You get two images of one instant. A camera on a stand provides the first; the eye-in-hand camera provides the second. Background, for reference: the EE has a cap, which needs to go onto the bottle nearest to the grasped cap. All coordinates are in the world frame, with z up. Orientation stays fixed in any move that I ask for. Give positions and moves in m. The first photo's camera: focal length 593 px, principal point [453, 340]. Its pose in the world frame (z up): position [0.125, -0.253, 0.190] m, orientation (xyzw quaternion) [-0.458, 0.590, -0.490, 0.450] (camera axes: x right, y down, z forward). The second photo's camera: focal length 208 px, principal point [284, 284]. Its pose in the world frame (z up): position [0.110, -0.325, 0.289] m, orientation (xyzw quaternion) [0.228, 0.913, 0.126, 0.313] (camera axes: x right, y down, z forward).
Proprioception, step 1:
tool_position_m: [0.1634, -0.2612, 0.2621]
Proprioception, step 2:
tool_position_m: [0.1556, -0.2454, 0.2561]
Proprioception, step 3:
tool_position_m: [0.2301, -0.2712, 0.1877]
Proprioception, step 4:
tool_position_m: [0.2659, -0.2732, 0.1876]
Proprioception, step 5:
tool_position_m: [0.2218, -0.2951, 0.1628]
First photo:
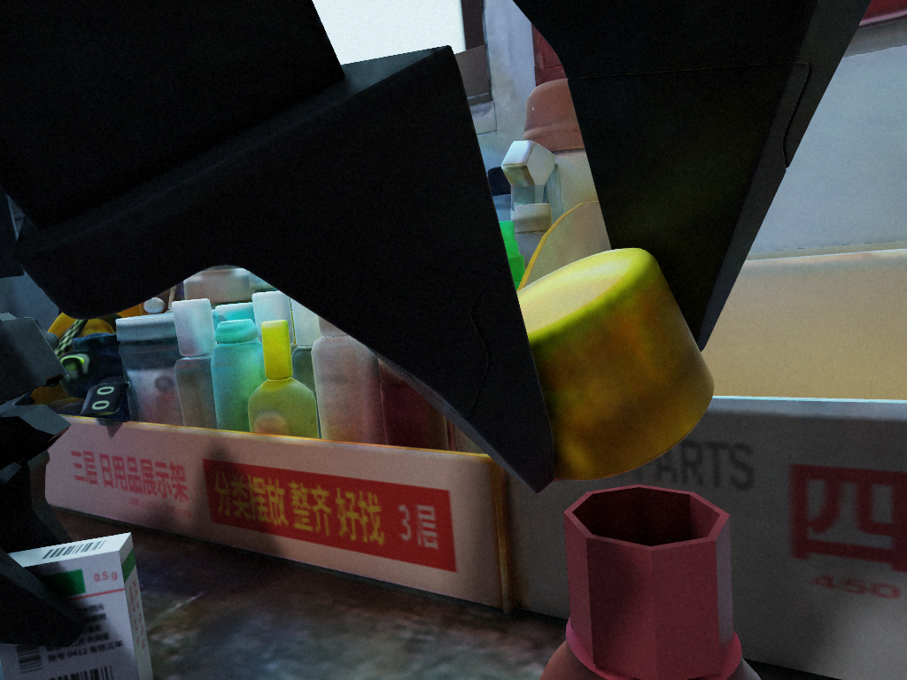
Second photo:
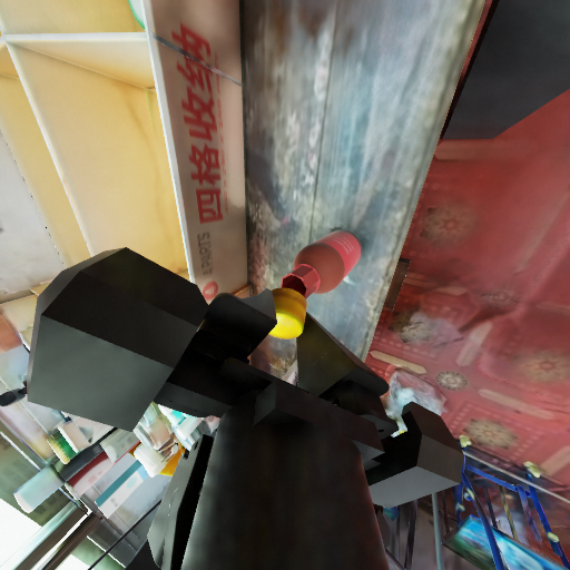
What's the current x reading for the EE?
0.2218 m
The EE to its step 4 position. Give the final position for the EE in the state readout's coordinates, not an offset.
[0.2659, -0.2732, 0.1876]
